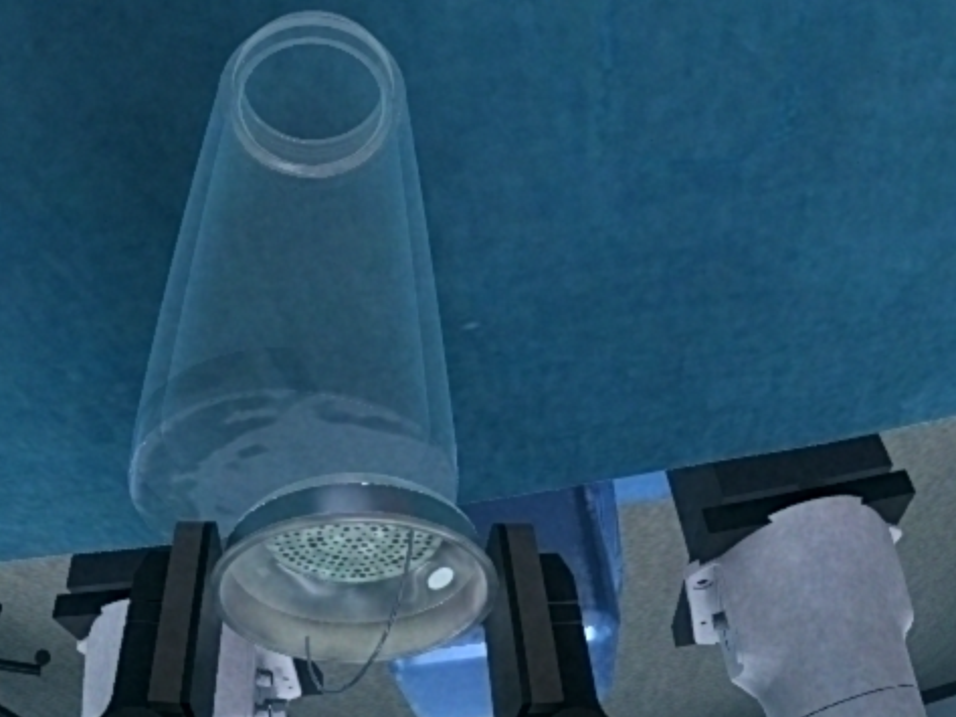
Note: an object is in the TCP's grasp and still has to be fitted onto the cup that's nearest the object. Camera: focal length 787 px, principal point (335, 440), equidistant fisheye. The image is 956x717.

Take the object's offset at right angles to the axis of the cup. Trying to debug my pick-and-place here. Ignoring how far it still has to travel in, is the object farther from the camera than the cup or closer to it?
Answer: Closer
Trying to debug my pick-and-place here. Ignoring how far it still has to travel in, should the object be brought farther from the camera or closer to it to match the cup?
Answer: Farther
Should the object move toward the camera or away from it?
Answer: away
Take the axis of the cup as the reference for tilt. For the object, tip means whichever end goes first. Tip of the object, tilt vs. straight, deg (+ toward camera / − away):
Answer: -3°
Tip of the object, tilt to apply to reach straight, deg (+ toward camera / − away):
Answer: 3°
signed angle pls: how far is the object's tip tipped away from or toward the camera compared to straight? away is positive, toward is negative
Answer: +3°
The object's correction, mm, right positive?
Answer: -11.9 mm
